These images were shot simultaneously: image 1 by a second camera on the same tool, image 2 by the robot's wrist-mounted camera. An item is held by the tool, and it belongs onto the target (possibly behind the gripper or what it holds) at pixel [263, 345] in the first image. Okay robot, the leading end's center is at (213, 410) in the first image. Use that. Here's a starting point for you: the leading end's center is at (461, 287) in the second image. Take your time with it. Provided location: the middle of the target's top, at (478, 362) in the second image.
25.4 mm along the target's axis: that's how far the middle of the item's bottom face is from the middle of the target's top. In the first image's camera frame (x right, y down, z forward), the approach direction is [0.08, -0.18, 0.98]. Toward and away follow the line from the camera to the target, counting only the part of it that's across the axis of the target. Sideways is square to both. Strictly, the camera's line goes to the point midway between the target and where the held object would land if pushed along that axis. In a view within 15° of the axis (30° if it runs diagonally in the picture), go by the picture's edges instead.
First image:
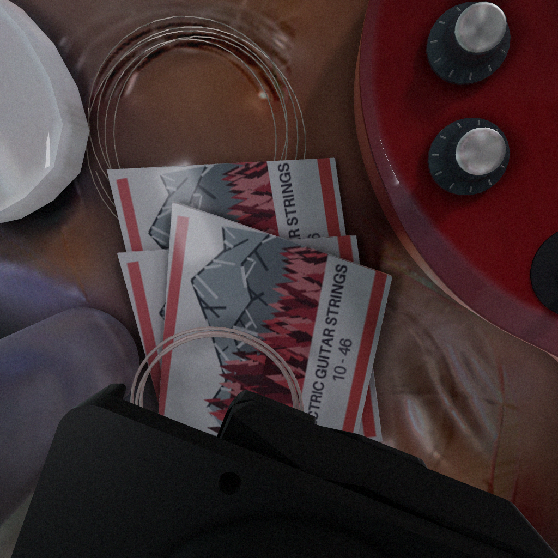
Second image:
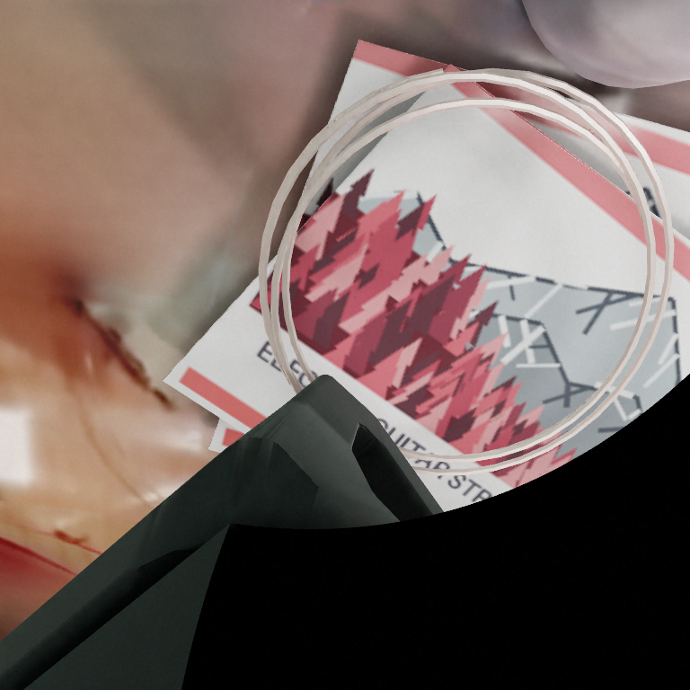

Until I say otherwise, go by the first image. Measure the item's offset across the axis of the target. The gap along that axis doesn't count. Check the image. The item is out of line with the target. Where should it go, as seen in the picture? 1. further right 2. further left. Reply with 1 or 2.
1

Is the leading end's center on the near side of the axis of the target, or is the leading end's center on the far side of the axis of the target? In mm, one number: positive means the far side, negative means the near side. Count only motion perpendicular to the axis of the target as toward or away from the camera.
24.2

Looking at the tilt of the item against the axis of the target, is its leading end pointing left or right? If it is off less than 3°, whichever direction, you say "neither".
neither

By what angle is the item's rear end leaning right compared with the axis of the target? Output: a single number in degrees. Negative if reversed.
-1
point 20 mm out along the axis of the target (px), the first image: (257, 361)
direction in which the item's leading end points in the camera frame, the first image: [0.09, -0.15, 0.98]
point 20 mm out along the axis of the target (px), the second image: (496, 400)
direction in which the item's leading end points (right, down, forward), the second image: [0.03, -0.35, 0.93]
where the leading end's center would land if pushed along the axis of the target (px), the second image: (443, 258)
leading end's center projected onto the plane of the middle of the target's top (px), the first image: (226, 384)

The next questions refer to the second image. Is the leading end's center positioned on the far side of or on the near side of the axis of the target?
near side

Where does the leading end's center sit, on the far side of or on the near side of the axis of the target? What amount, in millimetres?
25.4 mm to the near side
